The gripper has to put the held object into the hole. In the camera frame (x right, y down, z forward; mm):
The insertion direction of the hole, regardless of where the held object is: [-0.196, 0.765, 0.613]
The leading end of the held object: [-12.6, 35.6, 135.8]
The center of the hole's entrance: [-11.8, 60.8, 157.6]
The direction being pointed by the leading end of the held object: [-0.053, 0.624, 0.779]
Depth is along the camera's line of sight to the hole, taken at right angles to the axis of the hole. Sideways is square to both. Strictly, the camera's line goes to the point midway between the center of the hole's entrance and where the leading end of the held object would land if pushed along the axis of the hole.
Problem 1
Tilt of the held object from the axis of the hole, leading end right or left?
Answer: Right
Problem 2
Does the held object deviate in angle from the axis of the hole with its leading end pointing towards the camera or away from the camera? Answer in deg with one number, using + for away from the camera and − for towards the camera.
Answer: 14
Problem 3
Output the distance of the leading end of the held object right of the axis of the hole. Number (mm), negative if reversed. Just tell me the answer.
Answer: -7.0
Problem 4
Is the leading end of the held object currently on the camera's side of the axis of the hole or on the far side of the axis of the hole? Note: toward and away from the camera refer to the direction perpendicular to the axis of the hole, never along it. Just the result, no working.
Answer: Camera's side
